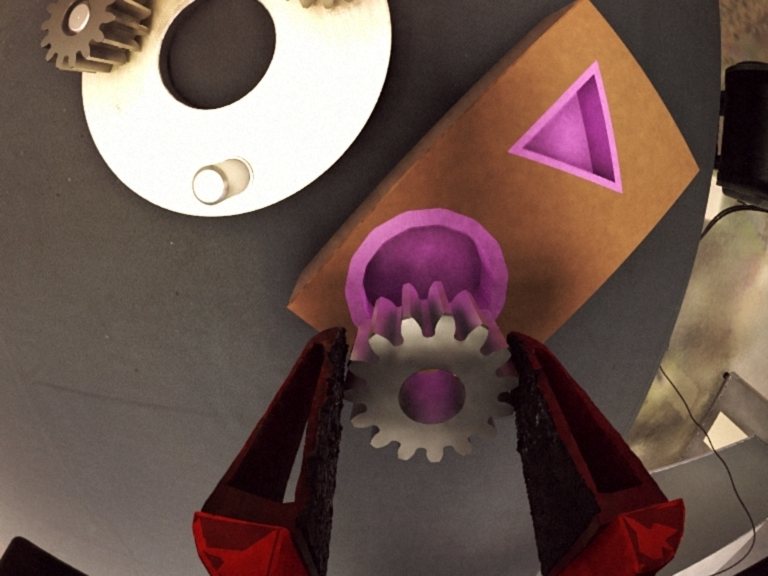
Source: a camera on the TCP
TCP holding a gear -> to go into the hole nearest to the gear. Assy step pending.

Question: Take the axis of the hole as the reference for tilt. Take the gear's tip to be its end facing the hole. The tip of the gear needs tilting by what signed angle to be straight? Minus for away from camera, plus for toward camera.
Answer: +7°

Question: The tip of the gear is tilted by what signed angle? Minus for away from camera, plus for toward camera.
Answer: -7°

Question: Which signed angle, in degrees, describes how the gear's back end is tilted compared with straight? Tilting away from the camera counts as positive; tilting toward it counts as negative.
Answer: -7°

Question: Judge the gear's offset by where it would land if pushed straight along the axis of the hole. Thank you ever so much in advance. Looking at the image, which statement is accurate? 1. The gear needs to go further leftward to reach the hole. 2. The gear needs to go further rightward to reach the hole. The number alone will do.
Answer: 2

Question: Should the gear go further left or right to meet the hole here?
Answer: right

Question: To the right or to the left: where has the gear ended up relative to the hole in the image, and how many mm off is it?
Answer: To the left, 6.5 mm

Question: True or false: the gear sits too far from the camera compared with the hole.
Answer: True

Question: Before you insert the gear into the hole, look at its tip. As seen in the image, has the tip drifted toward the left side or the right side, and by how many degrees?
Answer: The right side, 3 degrees
